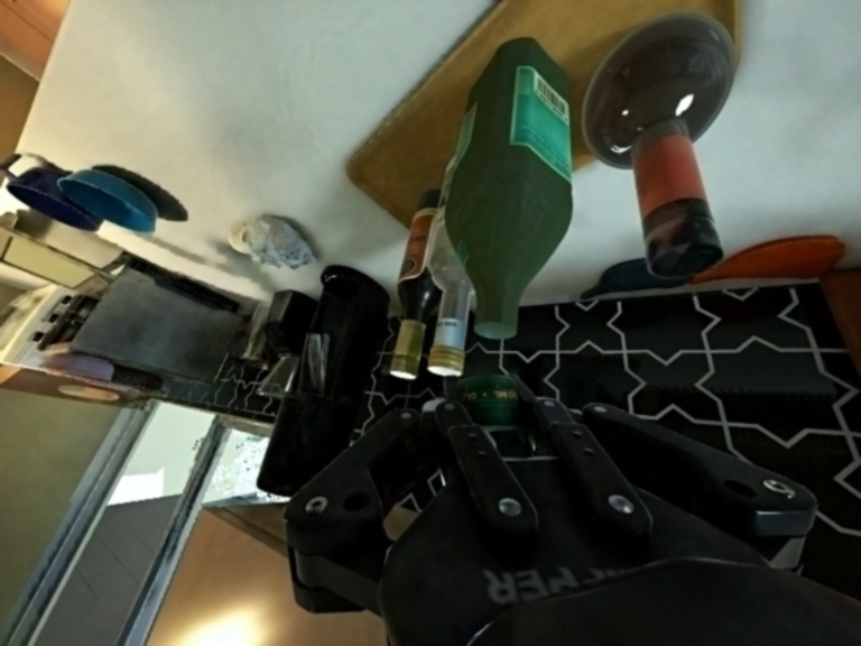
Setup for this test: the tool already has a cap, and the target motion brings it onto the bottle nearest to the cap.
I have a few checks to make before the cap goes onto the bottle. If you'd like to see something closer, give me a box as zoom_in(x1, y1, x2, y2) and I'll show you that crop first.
zoom_in(390, 290, 560, 460)
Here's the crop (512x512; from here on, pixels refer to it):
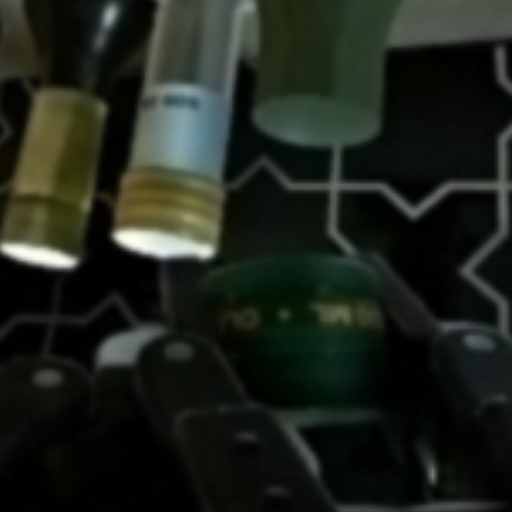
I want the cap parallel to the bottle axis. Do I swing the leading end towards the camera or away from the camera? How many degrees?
0°
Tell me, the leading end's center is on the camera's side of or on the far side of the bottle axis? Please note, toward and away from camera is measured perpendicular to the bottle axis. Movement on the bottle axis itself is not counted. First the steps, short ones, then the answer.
Leading end at [285, 277], bottle at [315, 122]
Gap along the axis ≈ 33.7 mm
Pushed straight on, it lands at [301, 102]
Its miss has a component of 19.4 px towards the camera
Scale that way ≈ 2.07 px/mm
Offset = 19.4 / 2.07 = 9.4 mm
Answer: Camera's side
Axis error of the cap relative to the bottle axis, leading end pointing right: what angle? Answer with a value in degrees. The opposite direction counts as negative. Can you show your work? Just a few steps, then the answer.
Leading end at [285, 277]
20 mm back along its center line: [297, 398]
If it were straight, that would be at [273, 397]
The difference has a component of 24.4 px right
At about 6.2 px/mm, that's 24.4 / 6.2 = 3.9 mm
Its rear end leans asin(3.9 / 20) = 11° that way, so its leading end points left
Answer: -11
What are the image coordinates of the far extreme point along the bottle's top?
[312, 146]
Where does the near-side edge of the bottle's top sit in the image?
[318, 96]
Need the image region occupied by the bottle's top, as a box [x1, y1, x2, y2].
[251, 95, 381, 146]
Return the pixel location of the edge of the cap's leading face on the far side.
[284, 296]
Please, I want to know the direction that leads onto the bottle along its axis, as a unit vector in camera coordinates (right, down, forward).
[0.17, -0.91, 0.39]
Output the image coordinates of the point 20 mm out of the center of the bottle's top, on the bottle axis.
[306, 219]
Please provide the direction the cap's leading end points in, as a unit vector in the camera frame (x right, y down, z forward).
[-0.02, -0.90, 0.43]
